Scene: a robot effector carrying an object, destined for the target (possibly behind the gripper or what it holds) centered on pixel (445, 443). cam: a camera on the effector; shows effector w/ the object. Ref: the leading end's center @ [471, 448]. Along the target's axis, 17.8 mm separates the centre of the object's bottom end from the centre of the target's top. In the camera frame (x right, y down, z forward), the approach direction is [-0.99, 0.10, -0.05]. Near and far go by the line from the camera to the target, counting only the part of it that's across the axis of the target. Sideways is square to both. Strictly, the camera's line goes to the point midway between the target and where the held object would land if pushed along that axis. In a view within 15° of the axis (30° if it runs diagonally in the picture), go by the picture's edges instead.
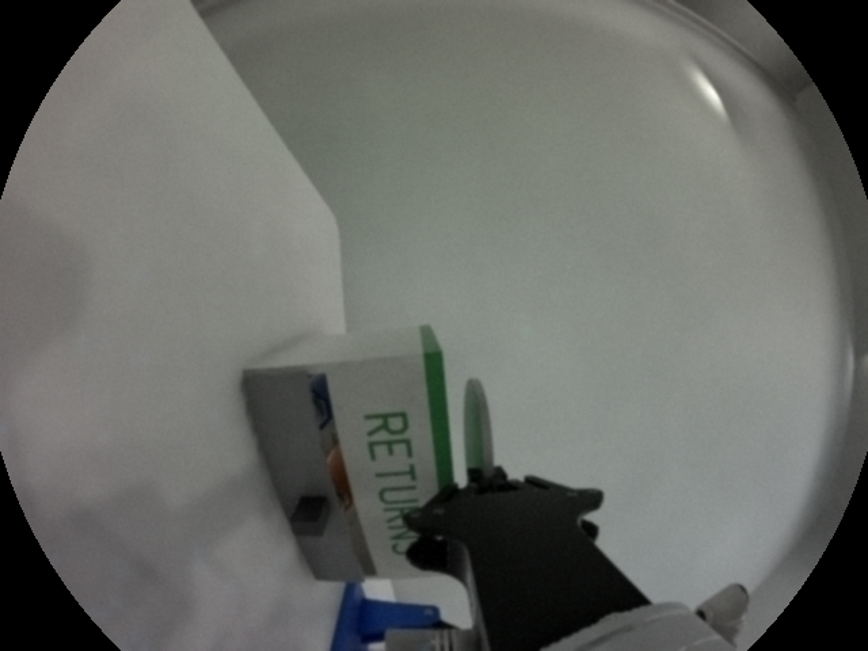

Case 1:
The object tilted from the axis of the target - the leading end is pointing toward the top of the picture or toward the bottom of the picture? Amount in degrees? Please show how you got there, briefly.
Leading end at [471, 448]
10 mm back along its center line: [485, 447]
If it were straight, that would be at [485, 446]
The difference has a component of 1.0 px toward the bottom of the picture
At about 1.33 px/mm, that's 1.0 / 1.33 = 0.8 mm
Its back end leans asin(0.8 / 10) = 5° that way, so its leading end points toward the top of the picture
Answer: Up, 5 deg
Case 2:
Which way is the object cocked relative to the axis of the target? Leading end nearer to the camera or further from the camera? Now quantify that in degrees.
0 deg
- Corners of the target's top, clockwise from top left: [430, 324], [442, 350], [462, 574], [446, 485]
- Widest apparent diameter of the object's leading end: 140 px
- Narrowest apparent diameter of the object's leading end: 19 px
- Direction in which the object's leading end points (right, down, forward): [-1.00, 0.04, -0.02]
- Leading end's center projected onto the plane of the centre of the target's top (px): [447, 452]
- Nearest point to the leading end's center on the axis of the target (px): [468, 440]
